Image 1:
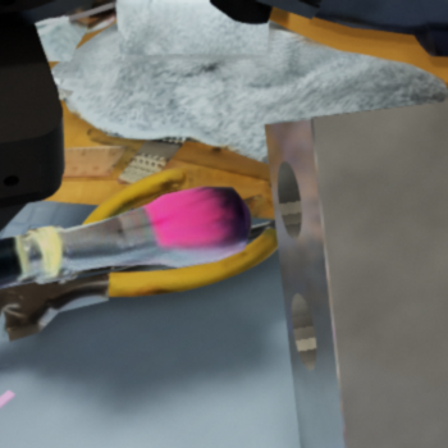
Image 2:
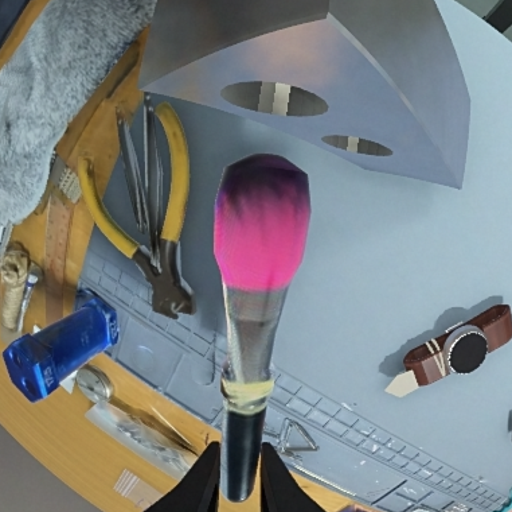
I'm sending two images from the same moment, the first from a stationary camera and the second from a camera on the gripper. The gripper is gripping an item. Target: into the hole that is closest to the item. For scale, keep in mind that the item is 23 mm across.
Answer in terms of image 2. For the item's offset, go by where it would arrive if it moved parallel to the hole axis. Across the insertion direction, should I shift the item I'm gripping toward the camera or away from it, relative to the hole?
I should shift it toward the camera.

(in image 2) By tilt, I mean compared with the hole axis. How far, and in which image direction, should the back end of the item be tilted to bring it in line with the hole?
3.6° to the left

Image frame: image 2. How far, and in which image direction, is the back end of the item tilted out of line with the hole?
3.6° to the right

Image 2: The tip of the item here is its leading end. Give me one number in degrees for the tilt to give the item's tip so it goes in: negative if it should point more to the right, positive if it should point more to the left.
-3.6°
